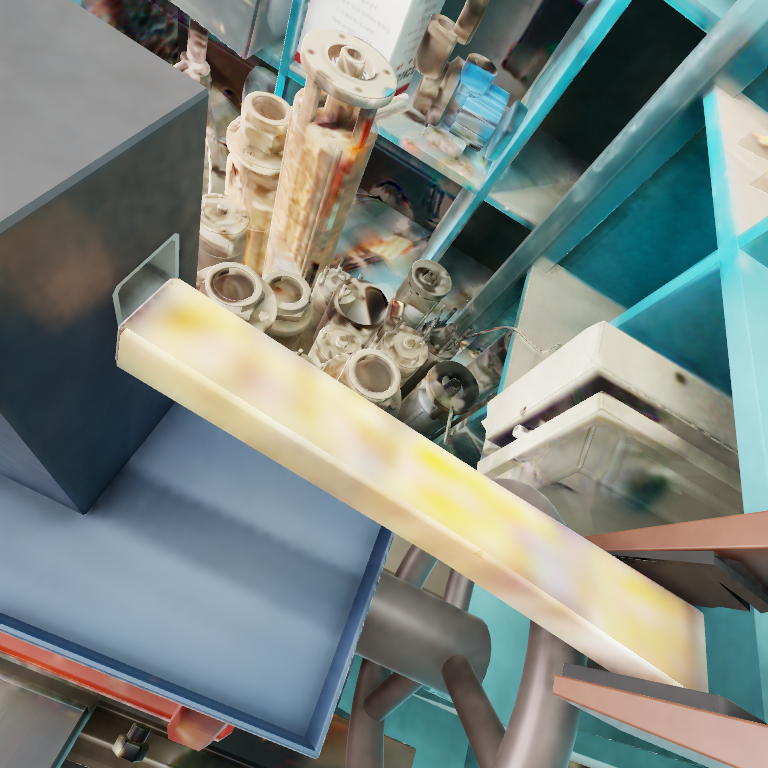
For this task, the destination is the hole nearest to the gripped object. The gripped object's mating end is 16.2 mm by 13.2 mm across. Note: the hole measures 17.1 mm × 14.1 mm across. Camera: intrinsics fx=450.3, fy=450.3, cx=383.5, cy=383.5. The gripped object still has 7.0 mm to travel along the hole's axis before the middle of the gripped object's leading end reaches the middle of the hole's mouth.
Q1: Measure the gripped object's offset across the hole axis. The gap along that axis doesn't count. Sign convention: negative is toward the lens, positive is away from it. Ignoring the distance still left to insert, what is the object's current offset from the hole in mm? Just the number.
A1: -12.4
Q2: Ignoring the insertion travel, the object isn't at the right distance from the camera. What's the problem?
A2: It's too close to the camera.
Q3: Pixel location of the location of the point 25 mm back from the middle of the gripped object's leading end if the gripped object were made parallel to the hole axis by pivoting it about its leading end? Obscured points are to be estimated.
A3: (267, 388)
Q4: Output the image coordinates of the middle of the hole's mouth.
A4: (149, 284)
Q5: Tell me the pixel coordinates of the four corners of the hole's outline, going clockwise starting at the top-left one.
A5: (117, 289), (175, 236), (175, 280), (124, 331)
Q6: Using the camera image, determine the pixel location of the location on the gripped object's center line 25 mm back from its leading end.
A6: (263, 394)
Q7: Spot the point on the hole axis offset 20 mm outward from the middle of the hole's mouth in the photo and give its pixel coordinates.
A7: (237, 335)
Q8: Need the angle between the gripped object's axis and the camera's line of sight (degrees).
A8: 75°
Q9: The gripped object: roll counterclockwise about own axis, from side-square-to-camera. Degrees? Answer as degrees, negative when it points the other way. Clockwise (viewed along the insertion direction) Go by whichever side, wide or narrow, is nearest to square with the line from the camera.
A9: -29
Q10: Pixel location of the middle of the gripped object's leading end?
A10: (142, 318)
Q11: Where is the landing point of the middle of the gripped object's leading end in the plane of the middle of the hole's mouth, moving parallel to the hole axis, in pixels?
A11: (105, 297)
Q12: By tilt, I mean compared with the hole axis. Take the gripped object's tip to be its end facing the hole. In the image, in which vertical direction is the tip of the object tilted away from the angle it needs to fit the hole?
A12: Up
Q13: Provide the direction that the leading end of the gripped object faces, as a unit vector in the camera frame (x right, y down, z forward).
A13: [-0.80, -0.55, -0.22]
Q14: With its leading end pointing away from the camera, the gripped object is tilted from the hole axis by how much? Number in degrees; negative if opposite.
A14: -6
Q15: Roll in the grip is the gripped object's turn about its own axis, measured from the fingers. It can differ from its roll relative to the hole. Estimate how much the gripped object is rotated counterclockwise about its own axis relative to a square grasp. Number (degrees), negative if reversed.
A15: -5
